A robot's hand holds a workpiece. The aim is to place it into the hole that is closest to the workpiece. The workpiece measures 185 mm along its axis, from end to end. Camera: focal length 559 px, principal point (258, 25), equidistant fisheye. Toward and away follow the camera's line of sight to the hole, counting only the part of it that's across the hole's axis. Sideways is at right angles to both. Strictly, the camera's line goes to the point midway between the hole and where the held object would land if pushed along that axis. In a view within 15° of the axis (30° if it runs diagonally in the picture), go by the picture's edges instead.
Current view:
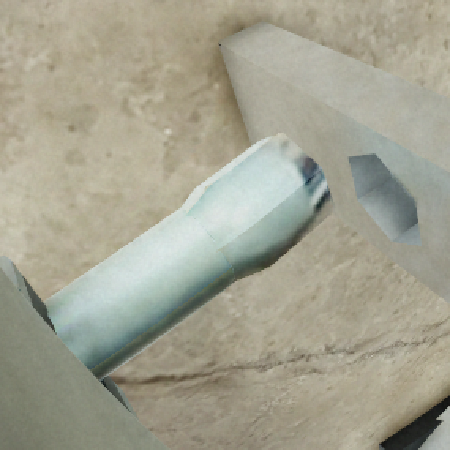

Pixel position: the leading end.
(298, 172)
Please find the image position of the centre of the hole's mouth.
(383, 200)
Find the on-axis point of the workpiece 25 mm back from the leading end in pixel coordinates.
(221, 232)
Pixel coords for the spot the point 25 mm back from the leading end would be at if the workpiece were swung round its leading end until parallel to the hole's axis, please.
(211, 220)
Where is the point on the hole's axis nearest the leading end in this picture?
(335, 231)
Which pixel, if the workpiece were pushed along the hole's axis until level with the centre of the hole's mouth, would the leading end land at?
(348, 143)
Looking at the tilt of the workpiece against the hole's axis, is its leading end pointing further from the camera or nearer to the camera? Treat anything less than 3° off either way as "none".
further
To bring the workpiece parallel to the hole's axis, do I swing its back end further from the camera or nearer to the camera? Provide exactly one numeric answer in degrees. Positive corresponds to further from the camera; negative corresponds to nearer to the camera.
5
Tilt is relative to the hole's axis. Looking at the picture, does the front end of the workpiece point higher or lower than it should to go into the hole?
higher
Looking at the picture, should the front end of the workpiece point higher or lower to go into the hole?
lower
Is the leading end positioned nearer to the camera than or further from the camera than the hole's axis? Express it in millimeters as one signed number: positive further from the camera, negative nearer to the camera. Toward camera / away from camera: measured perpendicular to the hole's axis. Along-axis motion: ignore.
0.2
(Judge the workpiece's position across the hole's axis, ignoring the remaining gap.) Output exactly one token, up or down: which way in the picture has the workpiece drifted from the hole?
up
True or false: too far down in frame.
False
